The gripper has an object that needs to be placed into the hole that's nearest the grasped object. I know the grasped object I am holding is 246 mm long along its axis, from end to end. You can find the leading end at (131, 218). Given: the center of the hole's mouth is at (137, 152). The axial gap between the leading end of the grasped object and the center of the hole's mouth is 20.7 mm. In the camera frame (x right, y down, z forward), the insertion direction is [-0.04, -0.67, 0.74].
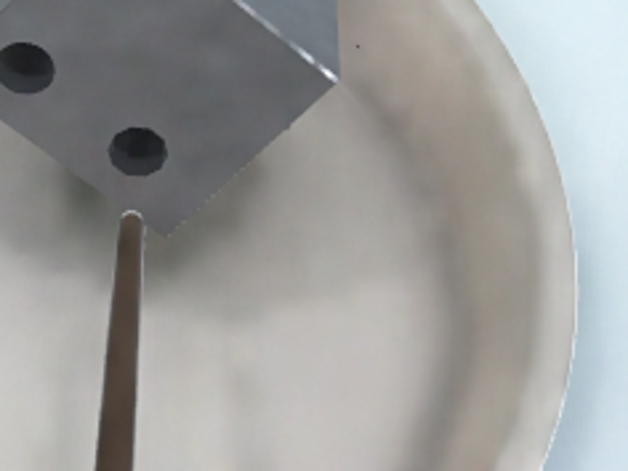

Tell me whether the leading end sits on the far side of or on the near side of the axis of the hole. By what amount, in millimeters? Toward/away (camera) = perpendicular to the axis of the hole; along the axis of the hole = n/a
near side, 1.9 mm
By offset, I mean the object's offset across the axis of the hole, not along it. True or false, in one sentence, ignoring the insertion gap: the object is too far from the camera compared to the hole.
False, it is not too far from the camera.
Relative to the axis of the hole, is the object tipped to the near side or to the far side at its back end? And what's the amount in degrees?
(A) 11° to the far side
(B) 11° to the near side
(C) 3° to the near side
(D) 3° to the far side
D
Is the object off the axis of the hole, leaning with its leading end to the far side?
no
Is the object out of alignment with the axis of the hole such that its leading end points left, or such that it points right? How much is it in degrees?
left, 1°
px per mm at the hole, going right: 6.2
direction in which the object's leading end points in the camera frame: [-0.04, -0.71, 0.71]
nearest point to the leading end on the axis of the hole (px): (131, 228)
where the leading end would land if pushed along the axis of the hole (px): (138, 142)
